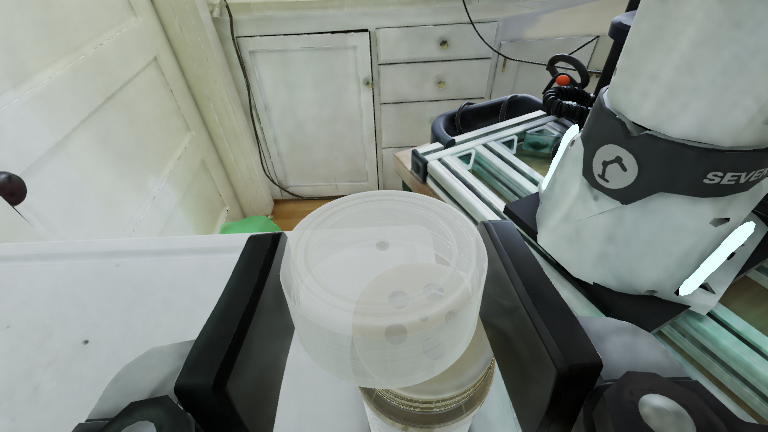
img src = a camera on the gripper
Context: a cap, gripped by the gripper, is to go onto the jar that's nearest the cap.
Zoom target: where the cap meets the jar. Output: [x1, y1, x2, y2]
[230, 82, 580, 432]
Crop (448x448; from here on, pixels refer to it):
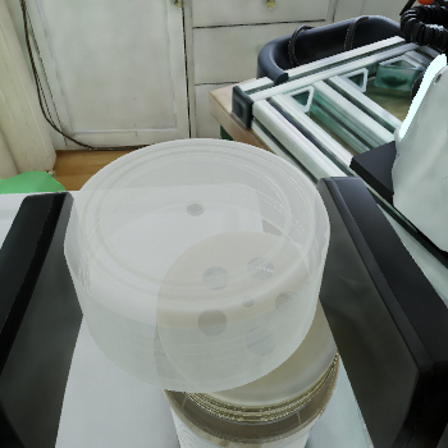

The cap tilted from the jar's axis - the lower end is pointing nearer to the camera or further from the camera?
Nearer

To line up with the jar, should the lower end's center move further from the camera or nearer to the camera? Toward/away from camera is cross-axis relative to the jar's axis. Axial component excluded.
Further
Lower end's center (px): (198, 277)
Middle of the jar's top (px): (247, 300)
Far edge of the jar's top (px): (243, 227)
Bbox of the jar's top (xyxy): [156, 228, 343, 397]
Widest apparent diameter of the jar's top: 189 px
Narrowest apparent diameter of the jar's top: 168 px
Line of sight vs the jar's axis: 30°
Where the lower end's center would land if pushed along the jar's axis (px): (201, 311)
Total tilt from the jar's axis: 6°
